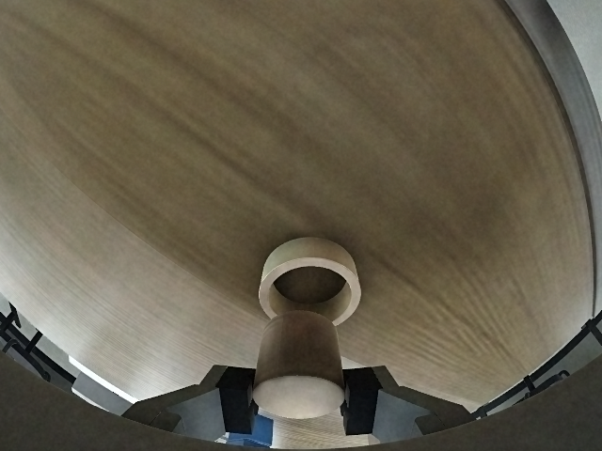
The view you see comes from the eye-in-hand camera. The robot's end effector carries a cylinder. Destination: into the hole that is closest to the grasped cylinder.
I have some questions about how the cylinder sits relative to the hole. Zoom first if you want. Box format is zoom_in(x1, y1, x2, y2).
zoom_in(190, 220, 420, 450)
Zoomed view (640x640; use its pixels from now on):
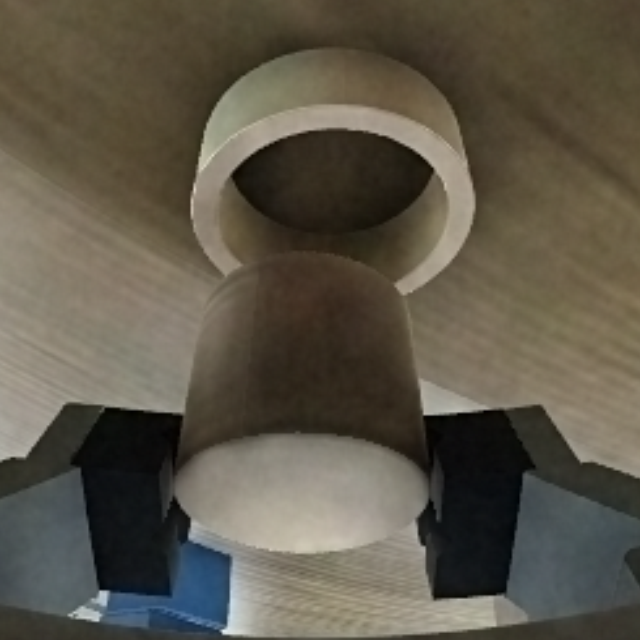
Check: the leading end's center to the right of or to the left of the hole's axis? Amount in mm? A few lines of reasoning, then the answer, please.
Leading end at [305, 325], hole at [333, 221]
Gap along the axis ≈ 10.4 mm
Pushed straight in, it lands at [306, 272]
Its miss has a component of 27.3 px to the left
Scale that way ≈ 6.89 px/mm
Offset = 27.3 / 6.89 = 4.0 mm
Answer: left, 4.0 mm
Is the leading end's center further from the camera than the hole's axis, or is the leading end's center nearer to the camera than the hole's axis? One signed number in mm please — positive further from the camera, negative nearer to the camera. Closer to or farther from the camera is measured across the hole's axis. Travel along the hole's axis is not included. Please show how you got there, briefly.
Leading end at [305, 325], hole at [333, 221]
Gap along the axis ≈ 10.4 mm
Pushed straight in, it lands at [306, 272]
Its miss has a component of 50.1 px further from the camera
Scale that way ≈ 4.69 px/mm
Offset = 50.1 / 4.69 = 10.7 mm
Answer: 10.7
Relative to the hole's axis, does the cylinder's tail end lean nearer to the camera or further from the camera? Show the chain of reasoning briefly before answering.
Leading end at [305, 325]
20 mm back along its center line: [303, 440]
If it were straight, that would be at [303, 449]
The difference has a component of 7.5 px nearer to the camera
At about 3.72 px/mm, that's 7.5 / 3.72 = 2.0 mm
Its tail end leans asin(2.0 / 20) = 6° that way, so its leading end points further from the camera
Answer: nearer
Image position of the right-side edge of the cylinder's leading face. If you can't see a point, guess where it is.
[409, 324]
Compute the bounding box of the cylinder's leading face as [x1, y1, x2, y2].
[202, 248, 409, 389]
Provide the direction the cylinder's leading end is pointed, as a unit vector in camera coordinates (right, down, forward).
[0.01, -0.37, 0.93]
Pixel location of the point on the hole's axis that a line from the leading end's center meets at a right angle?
[335, 276]
